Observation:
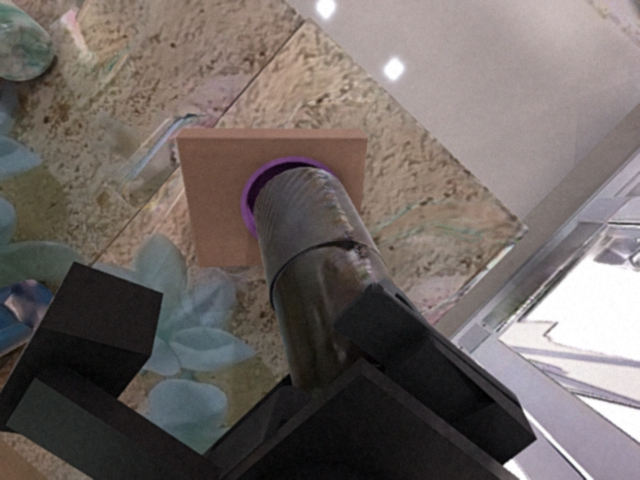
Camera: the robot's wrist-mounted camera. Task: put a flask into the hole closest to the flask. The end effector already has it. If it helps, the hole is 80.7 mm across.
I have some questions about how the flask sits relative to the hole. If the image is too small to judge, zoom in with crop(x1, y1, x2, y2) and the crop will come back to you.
crop(110, 70, 460, 420)
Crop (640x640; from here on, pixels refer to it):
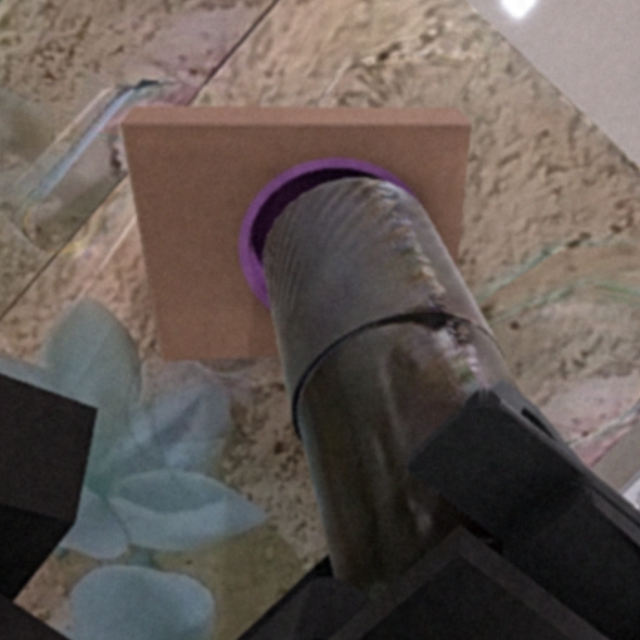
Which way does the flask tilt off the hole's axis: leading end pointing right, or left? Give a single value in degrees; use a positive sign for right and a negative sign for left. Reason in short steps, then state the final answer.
Leading end at (350, 256)
50 mm back along its center line: (374, 323)
If it were straight, that would be at (360, 314)
The difference has a component of 13.4 px right
At about 2.53 px/mm, that's 13.4 / 2.53 = 5.3 mm
Its back end leans asin(5.3 / 50) = 6° that way, so its leading end points left
So: -6
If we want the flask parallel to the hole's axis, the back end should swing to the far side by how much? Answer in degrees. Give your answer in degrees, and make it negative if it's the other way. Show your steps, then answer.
If it were straight, the flask would be seen about 27° from end-on
It's seen about 34° from end-on
Its back end leans 34 - 27 = 7° to the far side, so its leading end points to the near side
So: -7
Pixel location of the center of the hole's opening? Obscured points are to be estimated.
(336, 251)
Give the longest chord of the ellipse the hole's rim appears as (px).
174 px
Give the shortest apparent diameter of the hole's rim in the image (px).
155 px
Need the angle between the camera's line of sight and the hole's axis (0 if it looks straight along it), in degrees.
26°
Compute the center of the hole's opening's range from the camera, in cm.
31.0 cm
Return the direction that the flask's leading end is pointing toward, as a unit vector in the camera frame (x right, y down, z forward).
[-0.23, -0.59, 0.77]
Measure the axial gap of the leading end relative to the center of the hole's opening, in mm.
7.9 mm
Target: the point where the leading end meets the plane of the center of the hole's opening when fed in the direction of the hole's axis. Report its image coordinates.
(349, 249)
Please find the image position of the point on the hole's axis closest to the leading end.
(337, 258)
